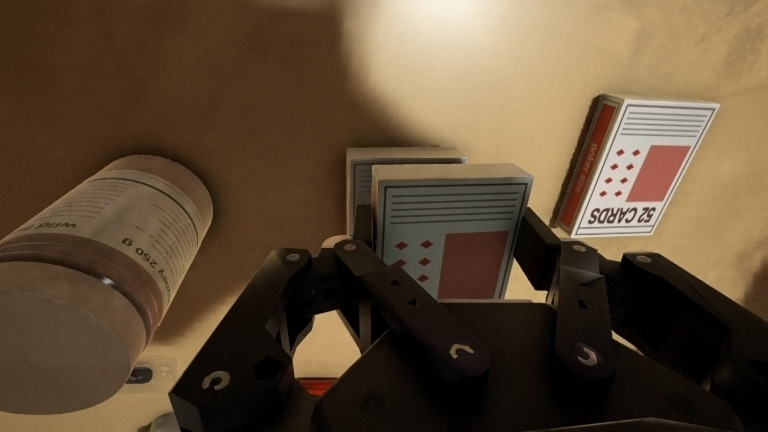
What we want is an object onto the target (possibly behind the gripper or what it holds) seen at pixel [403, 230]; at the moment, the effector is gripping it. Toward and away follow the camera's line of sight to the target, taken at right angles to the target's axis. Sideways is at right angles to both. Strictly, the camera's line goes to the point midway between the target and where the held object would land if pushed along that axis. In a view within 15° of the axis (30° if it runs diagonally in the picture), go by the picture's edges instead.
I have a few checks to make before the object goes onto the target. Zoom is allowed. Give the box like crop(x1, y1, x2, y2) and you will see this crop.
crop(290, 40, 620, 370)
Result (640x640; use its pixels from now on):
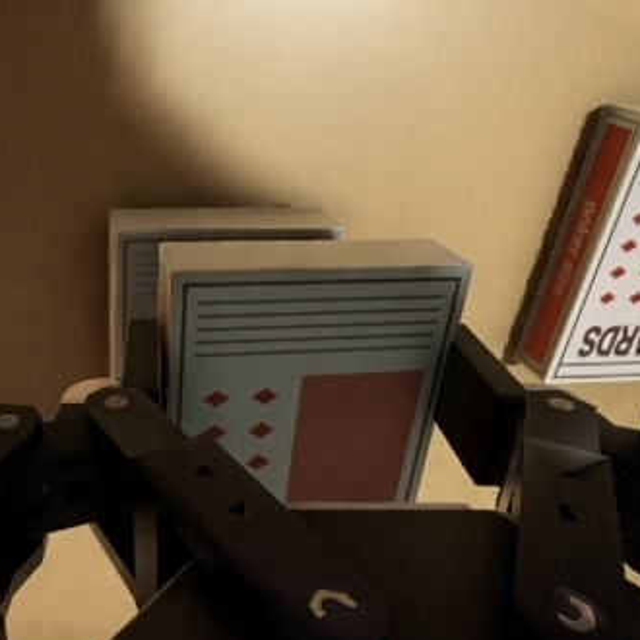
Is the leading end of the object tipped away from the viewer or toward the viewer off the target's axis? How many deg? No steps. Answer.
away, 3°
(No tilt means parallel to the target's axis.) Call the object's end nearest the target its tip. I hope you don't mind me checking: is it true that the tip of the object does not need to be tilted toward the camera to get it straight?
No
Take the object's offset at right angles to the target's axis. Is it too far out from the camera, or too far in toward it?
Too far in toward the camera, 5 mm.
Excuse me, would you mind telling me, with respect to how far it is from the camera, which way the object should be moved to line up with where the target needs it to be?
Farther from the camera
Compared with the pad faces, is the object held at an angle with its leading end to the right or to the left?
left
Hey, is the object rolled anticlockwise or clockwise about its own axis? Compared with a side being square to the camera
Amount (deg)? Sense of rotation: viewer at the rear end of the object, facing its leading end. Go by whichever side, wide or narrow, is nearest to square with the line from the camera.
clockwise, 29°
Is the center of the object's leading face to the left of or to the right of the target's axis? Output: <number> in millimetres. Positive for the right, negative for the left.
11
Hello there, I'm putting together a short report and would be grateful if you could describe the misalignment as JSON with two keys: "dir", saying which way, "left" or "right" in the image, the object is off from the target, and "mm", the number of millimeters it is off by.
{"dir": "right", "mm": 11}
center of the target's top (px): [220, 368]
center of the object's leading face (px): [280, 407]
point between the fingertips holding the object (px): [289, 349]
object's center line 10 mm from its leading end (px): [292, 429]
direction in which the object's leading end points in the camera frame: [-0.15, -0.45, 0.88]
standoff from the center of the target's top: 35 mm
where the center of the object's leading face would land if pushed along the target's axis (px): [246, 340]
